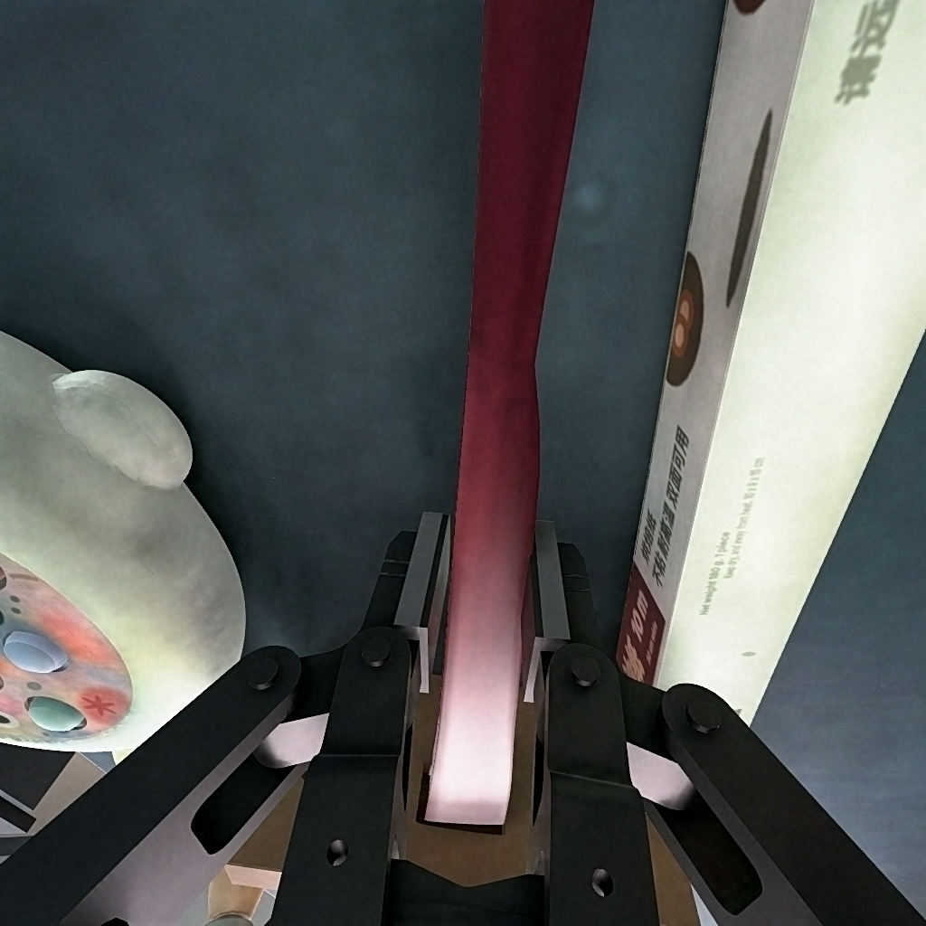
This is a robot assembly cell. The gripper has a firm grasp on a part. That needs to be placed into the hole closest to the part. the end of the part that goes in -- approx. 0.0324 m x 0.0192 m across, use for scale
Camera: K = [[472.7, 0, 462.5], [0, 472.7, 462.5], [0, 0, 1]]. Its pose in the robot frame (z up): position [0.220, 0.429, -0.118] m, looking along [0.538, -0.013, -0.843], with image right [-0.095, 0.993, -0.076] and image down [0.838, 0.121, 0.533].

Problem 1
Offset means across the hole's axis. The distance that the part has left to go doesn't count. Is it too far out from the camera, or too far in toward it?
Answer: Too far in toward the camera, 1.7 mm.
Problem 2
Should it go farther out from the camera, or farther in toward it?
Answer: Farther out from the camera, 1.7 mm.
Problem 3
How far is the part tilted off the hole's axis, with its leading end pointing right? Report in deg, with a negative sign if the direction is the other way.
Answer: 3
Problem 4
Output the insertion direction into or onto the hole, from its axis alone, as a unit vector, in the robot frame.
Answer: [1.00, 0.00, 0.00]
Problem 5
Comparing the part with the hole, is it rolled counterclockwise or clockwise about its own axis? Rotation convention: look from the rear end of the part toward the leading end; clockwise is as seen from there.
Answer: Counterclockwise
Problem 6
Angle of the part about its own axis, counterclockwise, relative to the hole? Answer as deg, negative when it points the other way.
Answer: 3
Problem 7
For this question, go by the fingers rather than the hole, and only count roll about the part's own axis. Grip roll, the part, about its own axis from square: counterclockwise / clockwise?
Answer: Counterclockwise
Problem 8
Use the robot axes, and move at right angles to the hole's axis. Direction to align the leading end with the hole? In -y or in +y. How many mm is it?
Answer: -y, 0.7 mm
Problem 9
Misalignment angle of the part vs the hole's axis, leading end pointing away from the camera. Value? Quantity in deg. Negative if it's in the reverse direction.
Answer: 1
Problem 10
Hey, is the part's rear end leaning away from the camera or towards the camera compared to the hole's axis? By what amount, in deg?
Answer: Towards, 1 degree
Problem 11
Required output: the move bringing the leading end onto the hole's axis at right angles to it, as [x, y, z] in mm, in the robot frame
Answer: [0.0, -0.7, -1.9]
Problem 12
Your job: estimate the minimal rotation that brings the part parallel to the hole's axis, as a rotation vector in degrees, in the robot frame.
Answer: [0, -1, -3]
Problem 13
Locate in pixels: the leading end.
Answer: (464, 797)
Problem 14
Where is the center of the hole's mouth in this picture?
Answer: (462, 796)
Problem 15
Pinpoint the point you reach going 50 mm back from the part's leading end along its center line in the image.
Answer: (470, 735)
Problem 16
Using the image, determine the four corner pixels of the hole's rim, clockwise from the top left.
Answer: (423, 761), (505, 772), (505, 836), (414, 823)
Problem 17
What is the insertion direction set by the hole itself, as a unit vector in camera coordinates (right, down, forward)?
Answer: [-0.09, 0.84, 0.54]
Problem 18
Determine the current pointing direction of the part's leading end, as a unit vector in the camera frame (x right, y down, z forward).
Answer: [-0.04, 0.84, 0.55]
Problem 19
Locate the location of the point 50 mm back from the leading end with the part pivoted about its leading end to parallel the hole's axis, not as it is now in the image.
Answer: (477, 735)
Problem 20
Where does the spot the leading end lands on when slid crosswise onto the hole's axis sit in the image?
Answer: (463, 792)
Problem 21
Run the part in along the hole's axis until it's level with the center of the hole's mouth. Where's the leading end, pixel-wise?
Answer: (463, 802)
